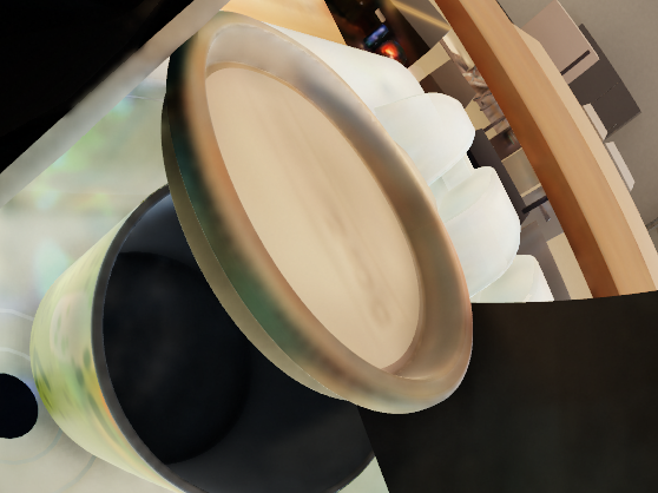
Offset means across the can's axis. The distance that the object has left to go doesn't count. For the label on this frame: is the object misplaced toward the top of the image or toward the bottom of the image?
Top
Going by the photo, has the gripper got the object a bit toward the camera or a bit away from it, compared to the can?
A bit away from the camera, 4 mm.
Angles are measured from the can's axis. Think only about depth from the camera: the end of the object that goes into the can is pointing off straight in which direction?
Toward the camera
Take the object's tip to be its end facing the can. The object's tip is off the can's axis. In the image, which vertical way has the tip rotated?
Down
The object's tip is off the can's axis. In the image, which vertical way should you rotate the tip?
Up
